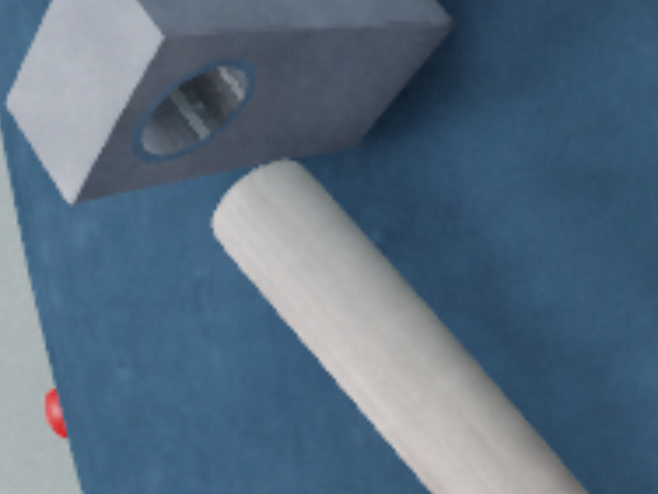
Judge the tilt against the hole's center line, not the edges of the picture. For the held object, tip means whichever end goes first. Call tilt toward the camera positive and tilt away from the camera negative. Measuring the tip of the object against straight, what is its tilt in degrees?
+3°
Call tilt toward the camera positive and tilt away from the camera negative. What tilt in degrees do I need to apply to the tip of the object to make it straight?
-3°
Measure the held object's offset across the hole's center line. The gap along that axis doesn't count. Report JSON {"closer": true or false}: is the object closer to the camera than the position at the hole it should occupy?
{"closer": true}
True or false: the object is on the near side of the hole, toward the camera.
True
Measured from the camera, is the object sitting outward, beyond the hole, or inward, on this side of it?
Inward
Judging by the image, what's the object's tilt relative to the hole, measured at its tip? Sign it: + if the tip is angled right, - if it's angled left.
-3°
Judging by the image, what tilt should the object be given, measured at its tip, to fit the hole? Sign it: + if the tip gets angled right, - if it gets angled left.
3°
